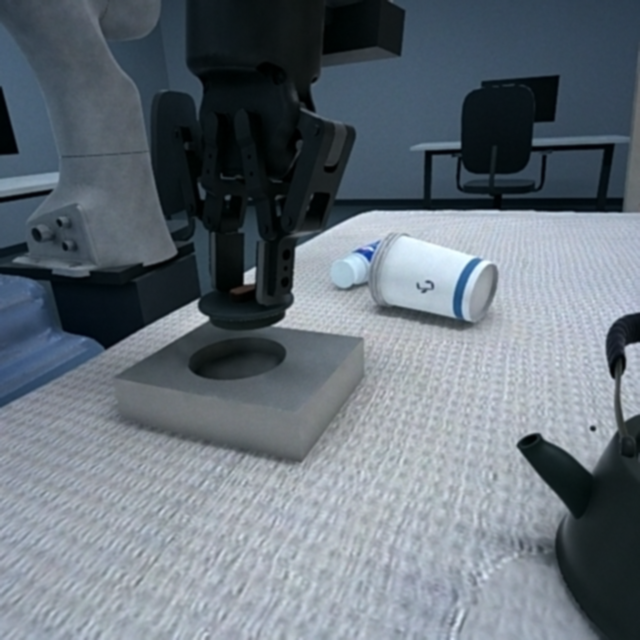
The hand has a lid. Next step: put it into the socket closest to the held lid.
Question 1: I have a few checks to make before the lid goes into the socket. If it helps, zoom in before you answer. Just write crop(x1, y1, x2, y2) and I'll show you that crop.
crop(150, 220, 350, 420)
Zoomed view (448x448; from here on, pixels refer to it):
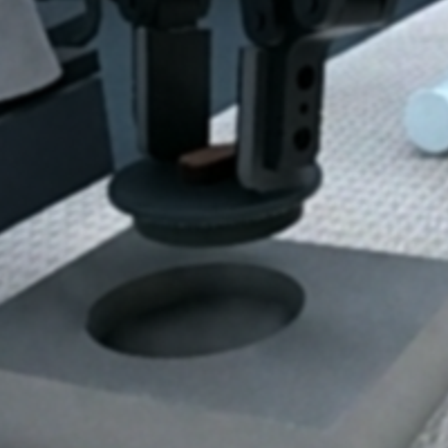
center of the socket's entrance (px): (196, 306)
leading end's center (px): (219, 215)
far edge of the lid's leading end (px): (214, 188)
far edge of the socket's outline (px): (193, 264)
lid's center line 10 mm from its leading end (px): (216, 183)
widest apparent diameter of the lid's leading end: 172 px
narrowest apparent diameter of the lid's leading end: 59 px
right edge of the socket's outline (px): (304, 292)
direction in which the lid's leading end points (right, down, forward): [0.03, 0.93, 0.36]
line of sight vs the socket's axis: 65°
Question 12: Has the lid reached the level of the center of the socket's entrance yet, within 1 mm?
no
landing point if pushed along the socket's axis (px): (227, 291)
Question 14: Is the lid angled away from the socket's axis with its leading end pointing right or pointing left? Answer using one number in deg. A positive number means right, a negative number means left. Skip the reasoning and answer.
-1
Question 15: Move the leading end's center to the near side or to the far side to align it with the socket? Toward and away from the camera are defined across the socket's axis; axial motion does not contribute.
near side
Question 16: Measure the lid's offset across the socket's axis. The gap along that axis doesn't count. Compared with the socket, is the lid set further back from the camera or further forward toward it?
Further back
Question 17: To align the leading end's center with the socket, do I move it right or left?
left
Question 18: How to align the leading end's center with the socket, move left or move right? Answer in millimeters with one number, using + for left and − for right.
9.4
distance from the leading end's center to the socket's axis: 12.2 mm
